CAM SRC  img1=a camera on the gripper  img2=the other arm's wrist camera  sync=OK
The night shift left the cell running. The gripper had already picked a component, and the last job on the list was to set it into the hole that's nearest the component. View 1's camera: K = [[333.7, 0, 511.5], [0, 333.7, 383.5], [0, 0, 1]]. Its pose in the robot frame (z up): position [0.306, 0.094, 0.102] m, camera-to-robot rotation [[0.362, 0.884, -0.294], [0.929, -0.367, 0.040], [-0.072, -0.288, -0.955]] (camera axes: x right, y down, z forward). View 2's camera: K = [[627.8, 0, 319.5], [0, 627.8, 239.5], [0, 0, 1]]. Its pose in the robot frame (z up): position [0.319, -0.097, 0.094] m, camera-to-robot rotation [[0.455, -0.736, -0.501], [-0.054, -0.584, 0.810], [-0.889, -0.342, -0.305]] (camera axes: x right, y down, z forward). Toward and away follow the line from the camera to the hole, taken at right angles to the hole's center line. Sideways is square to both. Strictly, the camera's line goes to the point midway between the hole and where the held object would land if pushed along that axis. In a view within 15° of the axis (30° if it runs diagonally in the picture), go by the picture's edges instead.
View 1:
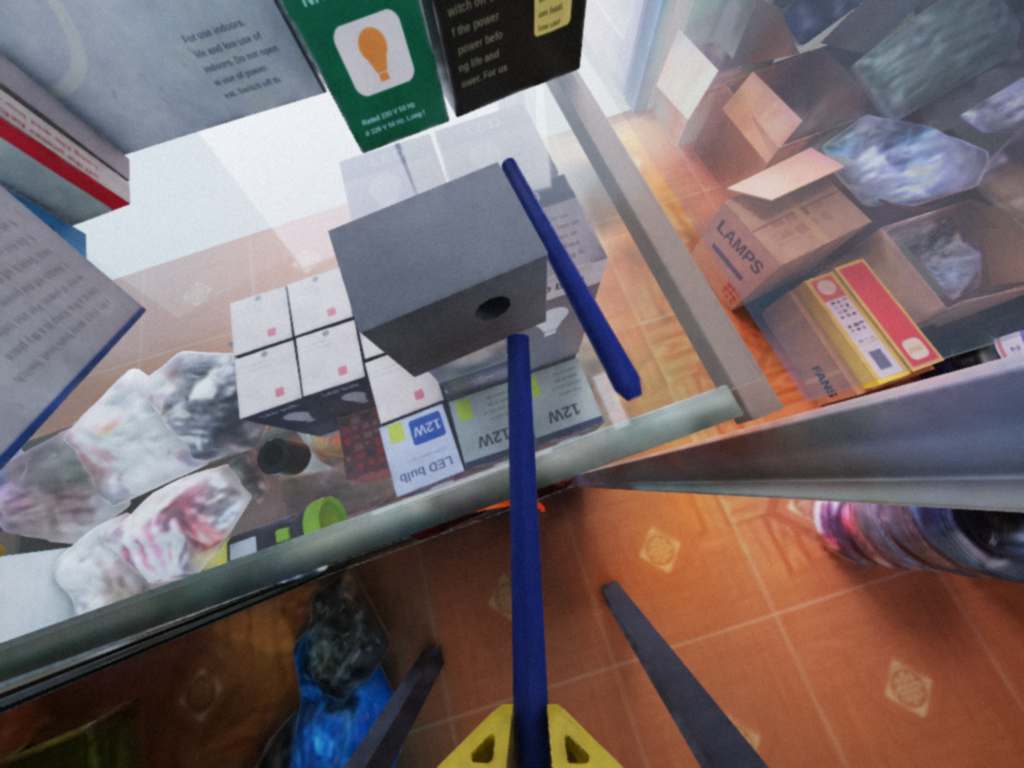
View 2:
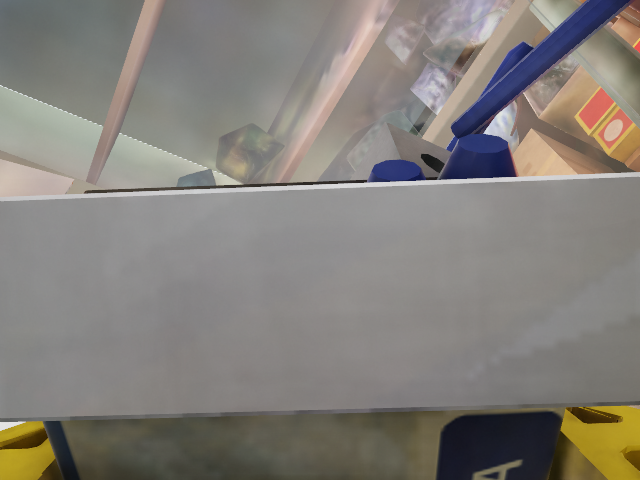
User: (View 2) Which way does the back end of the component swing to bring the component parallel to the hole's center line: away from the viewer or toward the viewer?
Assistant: Away
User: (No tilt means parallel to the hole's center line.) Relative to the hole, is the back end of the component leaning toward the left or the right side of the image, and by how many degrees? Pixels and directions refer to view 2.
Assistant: Toward the right side, 13 degrees
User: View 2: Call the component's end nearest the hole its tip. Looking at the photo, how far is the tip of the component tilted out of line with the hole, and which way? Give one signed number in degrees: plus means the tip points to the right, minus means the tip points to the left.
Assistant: -13°
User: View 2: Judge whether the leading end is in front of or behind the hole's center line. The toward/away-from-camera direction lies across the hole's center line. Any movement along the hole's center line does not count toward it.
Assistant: Behind
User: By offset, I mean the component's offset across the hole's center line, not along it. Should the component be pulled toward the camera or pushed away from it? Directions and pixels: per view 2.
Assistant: pulled
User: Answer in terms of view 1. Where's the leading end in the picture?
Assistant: (518, 337)
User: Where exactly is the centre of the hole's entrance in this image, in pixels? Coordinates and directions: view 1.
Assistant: (493, 308)
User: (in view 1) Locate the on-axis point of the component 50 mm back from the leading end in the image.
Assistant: (523, 484)
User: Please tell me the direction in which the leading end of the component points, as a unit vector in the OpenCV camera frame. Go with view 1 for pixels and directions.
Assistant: [-0.03, -0.98, 0.21]
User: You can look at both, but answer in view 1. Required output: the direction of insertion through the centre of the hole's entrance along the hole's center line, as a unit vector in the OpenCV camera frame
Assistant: [-0.39, -0.87, 0.29]
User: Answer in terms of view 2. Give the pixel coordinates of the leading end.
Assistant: (459, 131)
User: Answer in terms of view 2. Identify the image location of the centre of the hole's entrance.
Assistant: (436, 164)
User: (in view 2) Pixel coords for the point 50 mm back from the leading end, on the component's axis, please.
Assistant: (570, 34)
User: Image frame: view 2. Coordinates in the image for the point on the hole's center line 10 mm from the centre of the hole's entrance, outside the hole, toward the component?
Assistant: (451, 142)
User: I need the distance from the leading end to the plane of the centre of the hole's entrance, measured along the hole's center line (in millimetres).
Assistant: 13.3 mm
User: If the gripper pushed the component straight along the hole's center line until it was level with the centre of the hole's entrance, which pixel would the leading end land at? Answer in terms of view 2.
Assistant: (438, 161)
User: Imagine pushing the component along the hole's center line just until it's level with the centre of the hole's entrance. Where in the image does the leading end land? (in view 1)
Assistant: (503, 307)
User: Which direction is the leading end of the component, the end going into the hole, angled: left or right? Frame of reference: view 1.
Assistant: right
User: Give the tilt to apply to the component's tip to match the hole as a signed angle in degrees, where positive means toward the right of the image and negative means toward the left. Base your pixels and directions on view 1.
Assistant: -22°
